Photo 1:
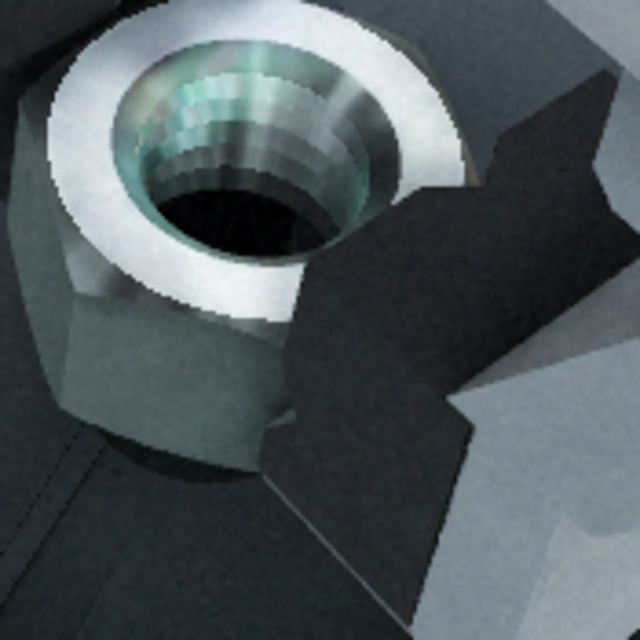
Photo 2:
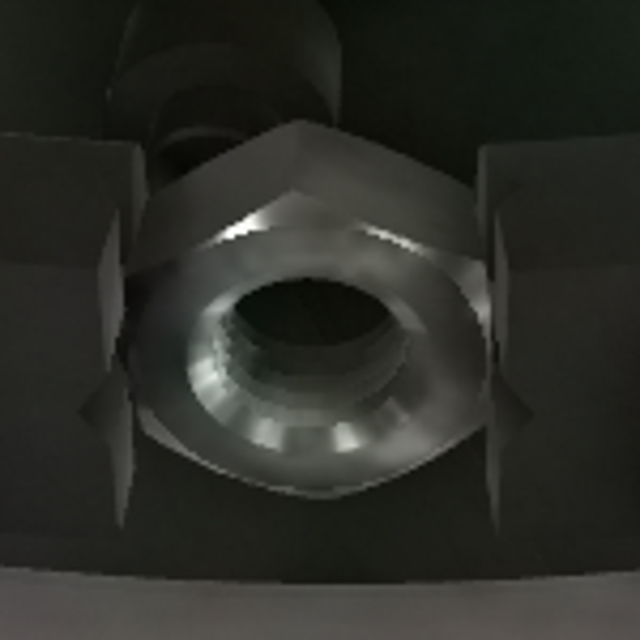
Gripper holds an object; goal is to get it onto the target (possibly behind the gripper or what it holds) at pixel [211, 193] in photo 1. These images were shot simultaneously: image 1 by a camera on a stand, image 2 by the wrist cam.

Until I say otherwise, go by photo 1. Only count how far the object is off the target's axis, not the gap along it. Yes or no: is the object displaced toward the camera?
Yes

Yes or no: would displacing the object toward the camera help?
No

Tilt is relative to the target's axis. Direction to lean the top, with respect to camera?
Toward the camera.

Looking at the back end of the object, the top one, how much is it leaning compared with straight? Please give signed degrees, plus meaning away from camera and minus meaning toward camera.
+5°

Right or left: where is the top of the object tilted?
right

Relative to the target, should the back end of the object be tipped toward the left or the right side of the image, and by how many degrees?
Toward the left side, 6 degrees

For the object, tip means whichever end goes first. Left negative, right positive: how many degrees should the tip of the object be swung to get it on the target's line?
6°

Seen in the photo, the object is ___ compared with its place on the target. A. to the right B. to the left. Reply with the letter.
A
